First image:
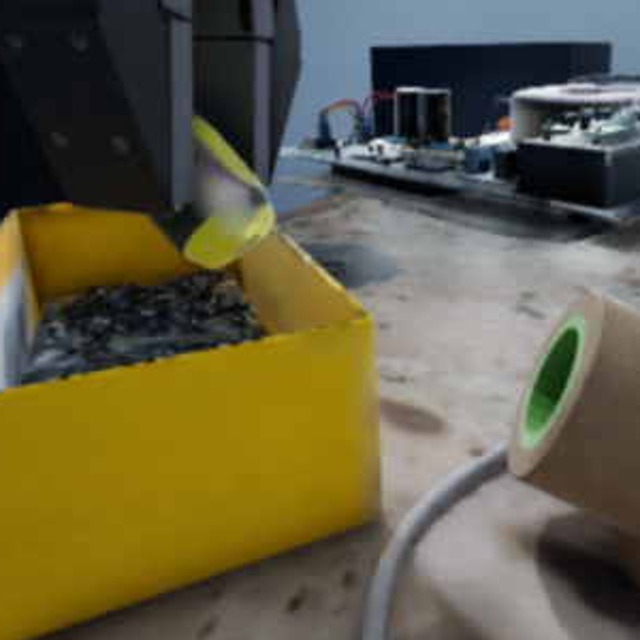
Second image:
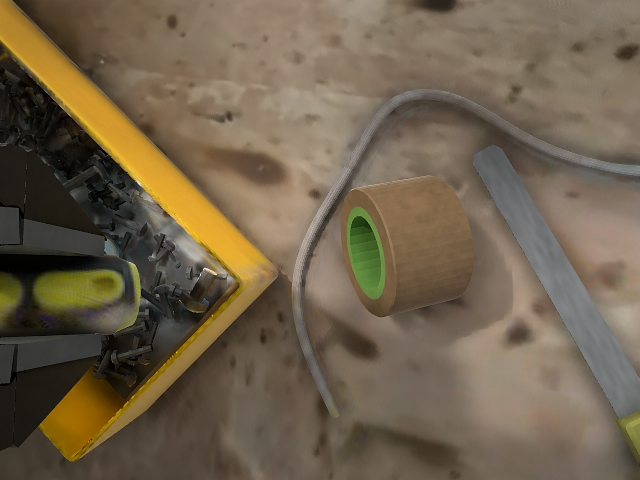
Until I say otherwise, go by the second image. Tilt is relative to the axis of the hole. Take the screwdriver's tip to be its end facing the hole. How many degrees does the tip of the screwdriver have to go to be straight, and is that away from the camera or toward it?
20°, toward the camera

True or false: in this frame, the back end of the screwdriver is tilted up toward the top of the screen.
True

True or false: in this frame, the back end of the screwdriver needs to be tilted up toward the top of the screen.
False

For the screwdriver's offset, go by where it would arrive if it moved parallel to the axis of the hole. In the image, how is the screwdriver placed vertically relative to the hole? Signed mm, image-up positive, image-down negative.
+2 mm

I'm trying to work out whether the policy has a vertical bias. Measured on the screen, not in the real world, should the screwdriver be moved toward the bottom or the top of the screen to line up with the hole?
Bottom

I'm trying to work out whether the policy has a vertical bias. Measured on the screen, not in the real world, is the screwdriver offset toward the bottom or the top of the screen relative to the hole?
Top

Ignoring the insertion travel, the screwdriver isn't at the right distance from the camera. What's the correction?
Bring it closer to the camera.

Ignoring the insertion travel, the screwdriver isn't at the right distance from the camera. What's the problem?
It's too far from the camera.
